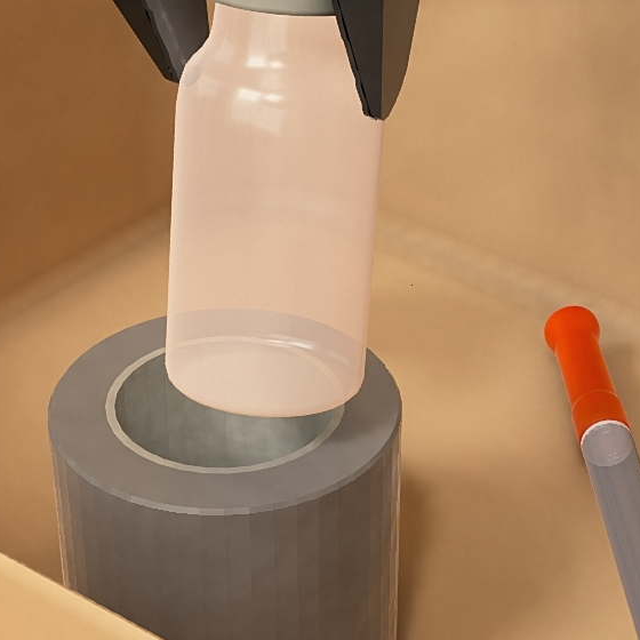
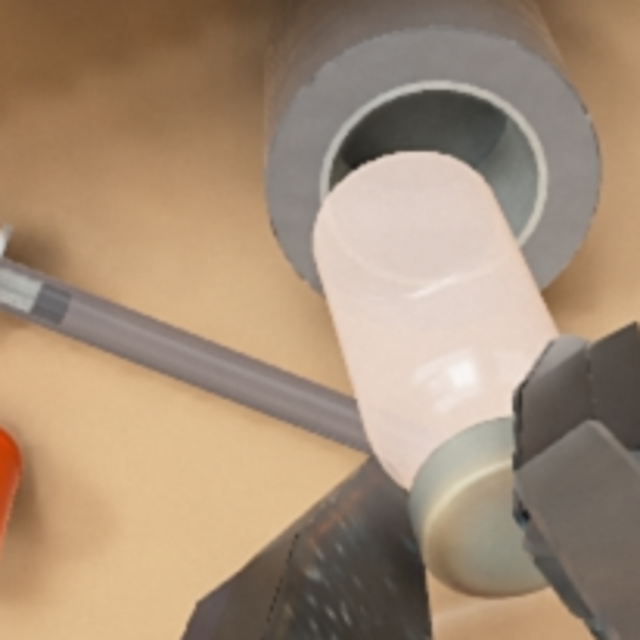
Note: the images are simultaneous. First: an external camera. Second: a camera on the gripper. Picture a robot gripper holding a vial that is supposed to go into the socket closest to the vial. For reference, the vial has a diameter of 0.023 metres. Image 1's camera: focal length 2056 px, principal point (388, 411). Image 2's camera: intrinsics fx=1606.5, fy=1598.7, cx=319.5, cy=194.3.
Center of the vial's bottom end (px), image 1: (264, 383)
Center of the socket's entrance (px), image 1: (225, 401)
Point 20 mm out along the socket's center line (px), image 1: (220, 256)
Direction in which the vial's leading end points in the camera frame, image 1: [-0.08, 0.92, 0.39]
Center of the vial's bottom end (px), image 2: (402, 223)
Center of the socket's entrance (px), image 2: (433, 187)
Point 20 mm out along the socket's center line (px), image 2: (450, 261)
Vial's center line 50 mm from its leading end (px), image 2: (515, 520)
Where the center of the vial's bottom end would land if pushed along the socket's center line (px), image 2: (400, 209)
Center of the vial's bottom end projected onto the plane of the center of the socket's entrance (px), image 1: (264, 411)
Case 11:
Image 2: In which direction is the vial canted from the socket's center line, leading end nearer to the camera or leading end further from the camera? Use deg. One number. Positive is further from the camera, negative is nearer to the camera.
-11.4
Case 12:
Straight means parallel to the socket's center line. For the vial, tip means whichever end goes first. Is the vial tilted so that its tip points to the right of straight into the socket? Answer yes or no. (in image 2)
no
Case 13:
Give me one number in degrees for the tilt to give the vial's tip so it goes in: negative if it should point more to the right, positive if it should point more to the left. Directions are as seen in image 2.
-6.5°
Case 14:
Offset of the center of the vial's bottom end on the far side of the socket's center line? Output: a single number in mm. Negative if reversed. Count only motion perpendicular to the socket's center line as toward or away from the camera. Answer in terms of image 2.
2.2
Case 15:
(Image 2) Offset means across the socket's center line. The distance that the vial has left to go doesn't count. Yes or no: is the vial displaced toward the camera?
No
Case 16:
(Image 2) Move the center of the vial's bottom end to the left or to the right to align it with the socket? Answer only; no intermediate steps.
Right
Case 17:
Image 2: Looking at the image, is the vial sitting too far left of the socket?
Yes
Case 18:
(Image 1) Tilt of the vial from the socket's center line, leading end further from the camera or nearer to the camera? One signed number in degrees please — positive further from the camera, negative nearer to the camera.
-12.3
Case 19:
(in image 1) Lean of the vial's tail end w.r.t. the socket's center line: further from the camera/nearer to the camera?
Further
